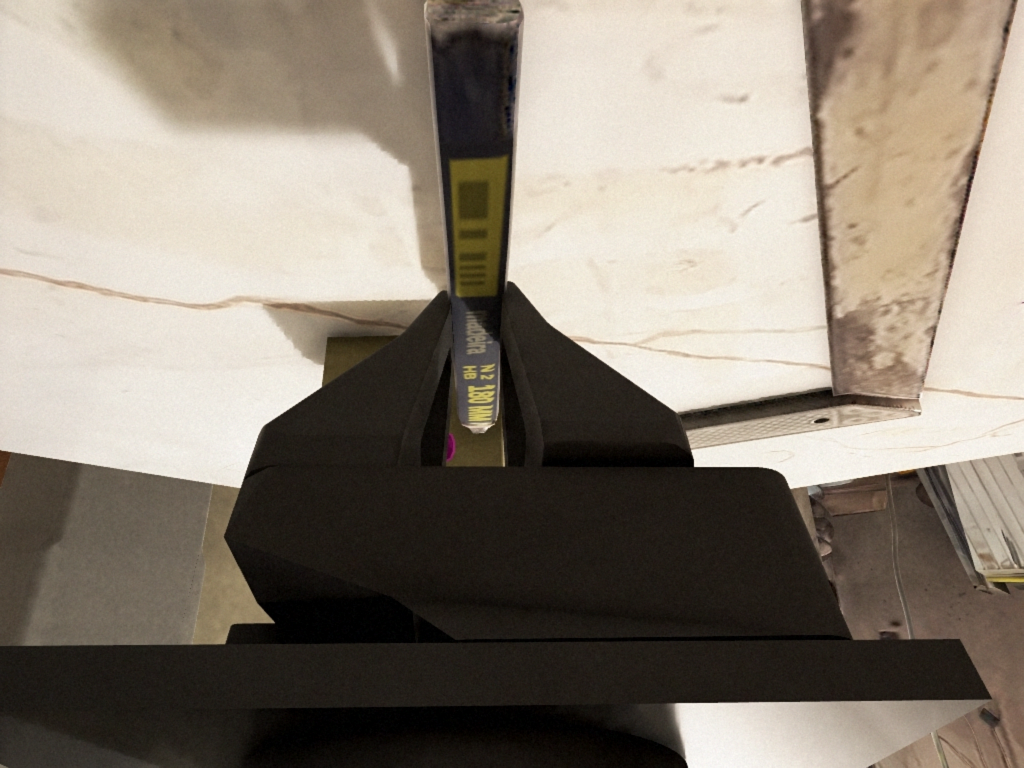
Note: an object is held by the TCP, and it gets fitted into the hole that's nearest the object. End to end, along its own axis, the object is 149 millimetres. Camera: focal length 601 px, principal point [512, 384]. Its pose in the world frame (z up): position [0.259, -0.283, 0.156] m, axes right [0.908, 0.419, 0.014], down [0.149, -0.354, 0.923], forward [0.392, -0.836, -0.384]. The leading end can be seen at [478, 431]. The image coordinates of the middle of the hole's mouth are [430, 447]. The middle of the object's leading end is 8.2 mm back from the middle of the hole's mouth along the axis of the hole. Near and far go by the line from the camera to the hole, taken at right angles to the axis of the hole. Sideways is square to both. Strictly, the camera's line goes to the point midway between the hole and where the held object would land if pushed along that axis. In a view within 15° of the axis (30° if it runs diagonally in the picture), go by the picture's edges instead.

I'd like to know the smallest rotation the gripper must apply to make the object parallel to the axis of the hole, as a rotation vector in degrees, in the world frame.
[4, 2, 5]
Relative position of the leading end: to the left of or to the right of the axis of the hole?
right
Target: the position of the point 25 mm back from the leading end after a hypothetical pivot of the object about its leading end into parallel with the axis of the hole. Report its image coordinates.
[472, 407]
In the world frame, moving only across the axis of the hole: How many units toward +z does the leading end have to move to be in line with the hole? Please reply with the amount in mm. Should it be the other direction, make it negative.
3
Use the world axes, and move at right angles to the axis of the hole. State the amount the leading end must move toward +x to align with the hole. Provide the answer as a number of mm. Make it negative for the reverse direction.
-16
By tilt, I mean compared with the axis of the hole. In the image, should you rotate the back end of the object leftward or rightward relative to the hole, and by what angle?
Leftward, 6°
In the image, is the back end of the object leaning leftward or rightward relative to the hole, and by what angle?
Rightward, 6°
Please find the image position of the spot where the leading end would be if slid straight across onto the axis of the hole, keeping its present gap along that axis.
[427, 440]
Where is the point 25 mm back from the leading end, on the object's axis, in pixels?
[478, 401]
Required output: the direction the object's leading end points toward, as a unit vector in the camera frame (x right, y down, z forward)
[-0.05, 0.45, 0.89]
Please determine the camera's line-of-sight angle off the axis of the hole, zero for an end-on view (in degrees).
19°
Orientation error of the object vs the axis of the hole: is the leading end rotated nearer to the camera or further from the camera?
nearer
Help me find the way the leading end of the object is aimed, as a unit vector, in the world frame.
[0.38, -0.92, 0.07]
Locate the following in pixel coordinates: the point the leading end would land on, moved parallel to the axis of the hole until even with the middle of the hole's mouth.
[480, 438]
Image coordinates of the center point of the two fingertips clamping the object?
[476, 307]
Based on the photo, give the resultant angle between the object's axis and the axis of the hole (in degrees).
6°
